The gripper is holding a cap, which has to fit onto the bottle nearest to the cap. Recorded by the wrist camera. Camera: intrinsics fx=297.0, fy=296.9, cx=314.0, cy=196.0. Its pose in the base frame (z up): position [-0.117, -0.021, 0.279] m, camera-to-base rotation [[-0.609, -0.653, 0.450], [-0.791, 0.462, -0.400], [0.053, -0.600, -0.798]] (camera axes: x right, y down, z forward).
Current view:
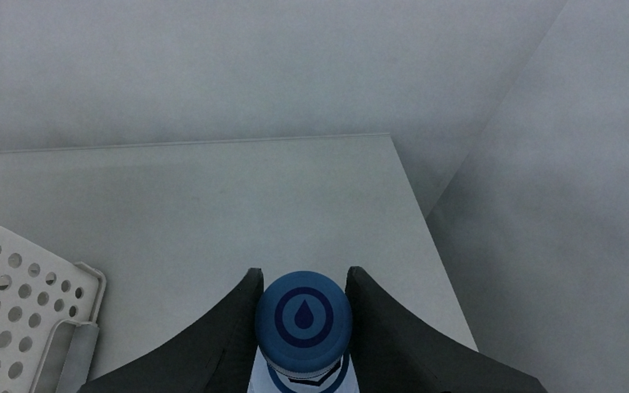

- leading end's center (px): (303, 326)
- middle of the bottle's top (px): (309, 346)
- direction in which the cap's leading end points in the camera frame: [-0.05, 0.61, 0.79]
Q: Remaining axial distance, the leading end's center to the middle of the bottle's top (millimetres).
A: Can't tell exactly when looking along the axis: about 2 to 16 mm. A look from the side would settle it.
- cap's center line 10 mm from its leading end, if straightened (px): (303, 319)
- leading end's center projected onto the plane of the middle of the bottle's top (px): (302, 334)
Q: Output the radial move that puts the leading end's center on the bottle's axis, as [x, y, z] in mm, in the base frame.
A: [-4.7, 0.5, 0.0]
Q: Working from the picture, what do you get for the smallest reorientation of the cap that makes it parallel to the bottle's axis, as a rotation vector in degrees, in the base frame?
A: [0, -1, 0]
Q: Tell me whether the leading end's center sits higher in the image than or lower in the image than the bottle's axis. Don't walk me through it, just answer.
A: higher
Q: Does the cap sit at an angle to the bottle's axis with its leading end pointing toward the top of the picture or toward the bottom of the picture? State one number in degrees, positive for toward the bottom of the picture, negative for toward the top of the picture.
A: 1
